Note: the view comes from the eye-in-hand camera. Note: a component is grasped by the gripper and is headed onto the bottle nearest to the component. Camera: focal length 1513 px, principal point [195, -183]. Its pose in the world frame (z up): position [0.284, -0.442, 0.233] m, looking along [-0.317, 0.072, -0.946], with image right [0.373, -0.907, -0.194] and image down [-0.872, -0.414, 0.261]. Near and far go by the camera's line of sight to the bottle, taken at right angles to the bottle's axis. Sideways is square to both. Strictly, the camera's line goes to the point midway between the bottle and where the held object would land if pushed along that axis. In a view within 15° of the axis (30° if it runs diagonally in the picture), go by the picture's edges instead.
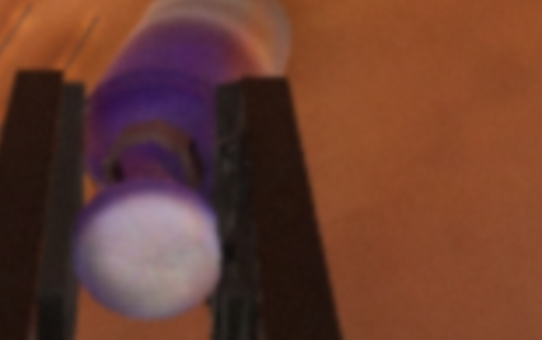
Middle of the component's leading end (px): [148, 233]
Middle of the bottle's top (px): [149, 176]
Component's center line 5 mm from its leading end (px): [148, 254]
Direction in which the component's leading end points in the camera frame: [-0.02, -0.25, 0.97]
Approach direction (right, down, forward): [0.19, -0.26, 0.95]
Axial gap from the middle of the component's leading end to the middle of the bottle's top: 19 mm
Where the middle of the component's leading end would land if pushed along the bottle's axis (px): [179, 160]
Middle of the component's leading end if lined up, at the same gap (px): [115, 250]
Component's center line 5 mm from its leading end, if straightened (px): [139, 255]
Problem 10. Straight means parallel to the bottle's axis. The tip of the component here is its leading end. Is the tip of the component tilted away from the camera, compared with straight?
Yes
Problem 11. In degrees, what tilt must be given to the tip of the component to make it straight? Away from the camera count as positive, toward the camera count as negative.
-5.8°
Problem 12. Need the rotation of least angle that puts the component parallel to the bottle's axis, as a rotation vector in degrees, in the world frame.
[-11, -6, 0]
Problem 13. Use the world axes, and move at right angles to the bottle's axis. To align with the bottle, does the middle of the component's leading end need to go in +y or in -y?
+y
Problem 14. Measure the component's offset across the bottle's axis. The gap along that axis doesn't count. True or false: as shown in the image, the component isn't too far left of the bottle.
True
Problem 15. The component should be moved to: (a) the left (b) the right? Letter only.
a
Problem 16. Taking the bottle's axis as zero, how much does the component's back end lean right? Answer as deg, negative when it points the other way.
11.1
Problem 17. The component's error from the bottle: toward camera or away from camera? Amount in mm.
Toward camera, 4 mm.
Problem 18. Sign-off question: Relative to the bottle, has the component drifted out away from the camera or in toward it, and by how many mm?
In toward the camera, 4 mm
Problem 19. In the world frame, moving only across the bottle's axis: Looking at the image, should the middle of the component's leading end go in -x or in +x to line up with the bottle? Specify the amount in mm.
-x, 4 mm
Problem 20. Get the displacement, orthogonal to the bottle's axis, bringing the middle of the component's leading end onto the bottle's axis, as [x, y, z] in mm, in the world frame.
[-4.2, 2.8, 0.0]
